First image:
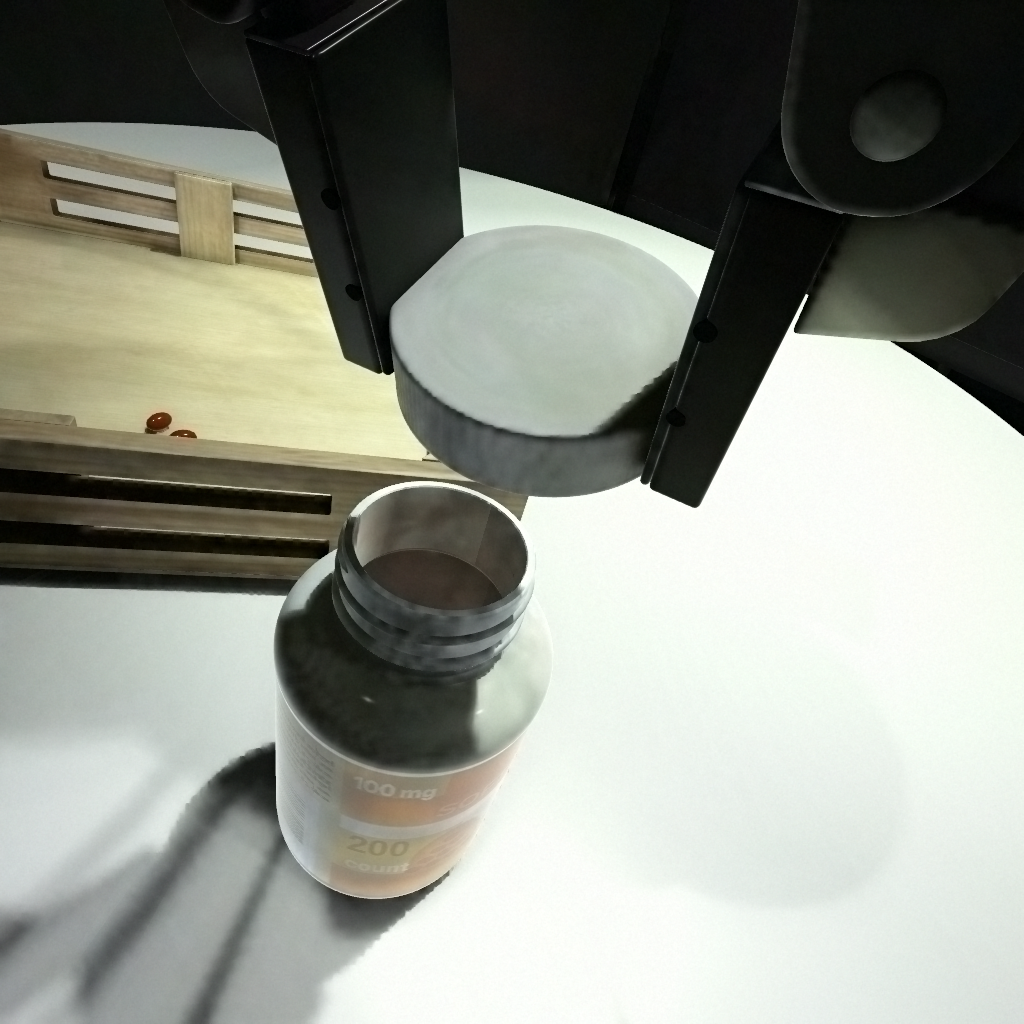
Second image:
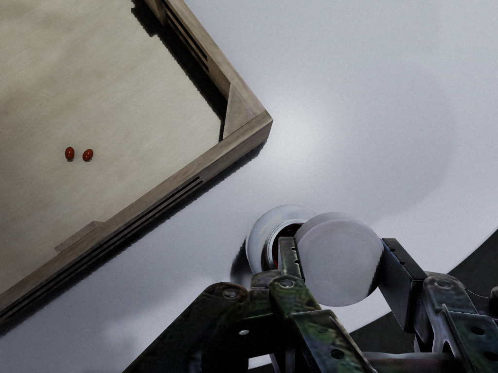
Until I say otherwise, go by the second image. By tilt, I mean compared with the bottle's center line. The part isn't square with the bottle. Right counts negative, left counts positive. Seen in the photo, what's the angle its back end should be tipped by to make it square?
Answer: -2°

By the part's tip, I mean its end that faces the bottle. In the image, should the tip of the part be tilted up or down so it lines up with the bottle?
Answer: down

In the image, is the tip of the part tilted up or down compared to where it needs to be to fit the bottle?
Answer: up

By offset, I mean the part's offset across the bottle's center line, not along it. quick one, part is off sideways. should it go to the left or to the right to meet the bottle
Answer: to the left

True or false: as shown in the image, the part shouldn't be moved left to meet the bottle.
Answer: False

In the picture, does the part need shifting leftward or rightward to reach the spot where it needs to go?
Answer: It needs shifting leftward.
